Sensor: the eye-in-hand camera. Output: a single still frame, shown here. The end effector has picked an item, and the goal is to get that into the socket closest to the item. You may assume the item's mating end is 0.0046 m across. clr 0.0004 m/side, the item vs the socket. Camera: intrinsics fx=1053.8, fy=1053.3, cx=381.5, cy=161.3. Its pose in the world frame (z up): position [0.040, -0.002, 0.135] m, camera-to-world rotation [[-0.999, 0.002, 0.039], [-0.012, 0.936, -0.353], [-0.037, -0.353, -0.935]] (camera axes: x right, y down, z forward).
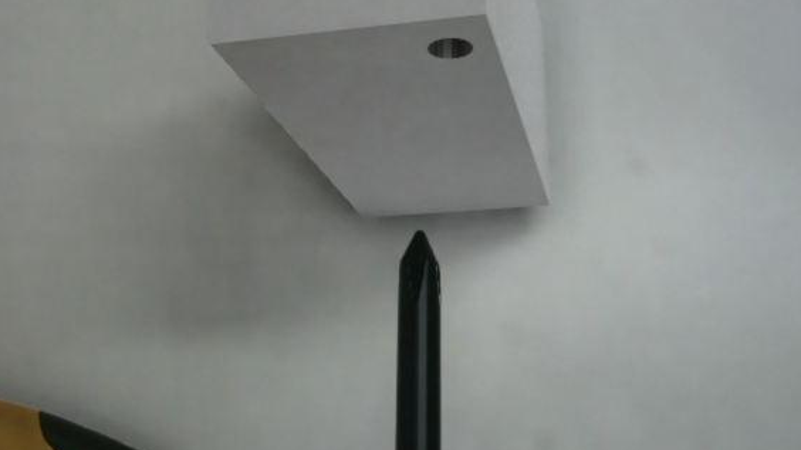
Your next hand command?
Tilt the item's tail end 5 degrees to the far side, pivoting on its leading end. Shift the item 3.6 mm right and 2.2 mm to the far side. Then push it straight in.
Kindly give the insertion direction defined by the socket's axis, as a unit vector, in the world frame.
[0.00, -1.00, 0.00]
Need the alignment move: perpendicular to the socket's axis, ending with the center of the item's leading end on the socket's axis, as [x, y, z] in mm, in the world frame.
[-3.6, 0.0, -2.1]
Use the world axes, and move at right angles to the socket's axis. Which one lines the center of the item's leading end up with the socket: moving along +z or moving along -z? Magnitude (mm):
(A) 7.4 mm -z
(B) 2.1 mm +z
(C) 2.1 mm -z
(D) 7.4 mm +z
C
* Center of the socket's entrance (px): (450, 48)
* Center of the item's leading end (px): (420, 231)
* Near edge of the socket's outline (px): (450, 38)
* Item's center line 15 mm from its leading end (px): (418, 367)
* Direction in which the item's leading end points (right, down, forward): [0.03, -0.90, 0.43]
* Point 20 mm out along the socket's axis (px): (452, 209)
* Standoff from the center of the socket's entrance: 23.2 mm
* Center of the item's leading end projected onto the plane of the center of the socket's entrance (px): (419, 40)
